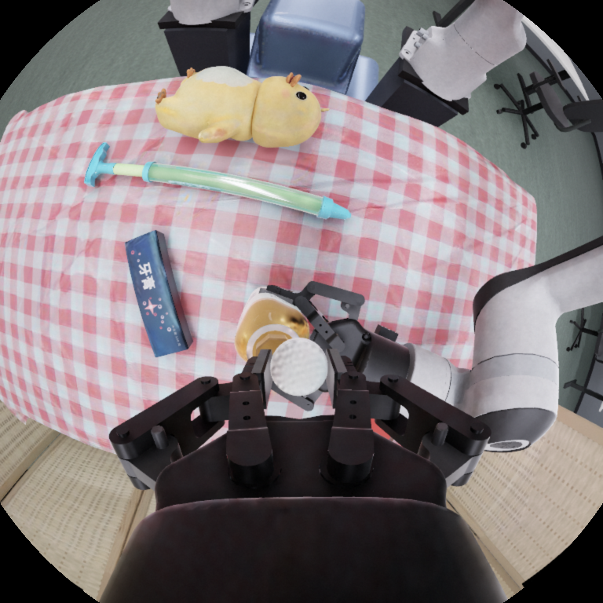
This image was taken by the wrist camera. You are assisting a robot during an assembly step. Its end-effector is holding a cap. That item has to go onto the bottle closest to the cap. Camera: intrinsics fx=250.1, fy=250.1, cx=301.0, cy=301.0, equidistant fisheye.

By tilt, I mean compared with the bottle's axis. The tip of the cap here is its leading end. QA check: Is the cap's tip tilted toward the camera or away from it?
The tip is tilted 15° away from the camera.
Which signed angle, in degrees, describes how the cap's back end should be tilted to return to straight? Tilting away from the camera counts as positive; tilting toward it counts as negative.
+15°
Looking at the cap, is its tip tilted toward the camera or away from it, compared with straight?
away
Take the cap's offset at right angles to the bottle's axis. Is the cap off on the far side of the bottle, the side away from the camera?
Yes
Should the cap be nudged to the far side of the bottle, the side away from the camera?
No
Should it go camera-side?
Yes.
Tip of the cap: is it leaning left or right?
Right.
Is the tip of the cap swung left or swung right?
It's swung right.
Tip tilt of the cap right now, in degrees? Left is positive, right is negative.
-5°
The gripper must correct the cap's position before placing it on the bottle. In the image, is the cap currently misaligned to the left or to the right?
To the right
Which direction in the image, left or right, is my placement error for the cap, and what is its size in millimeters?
Right, 13.4 mm
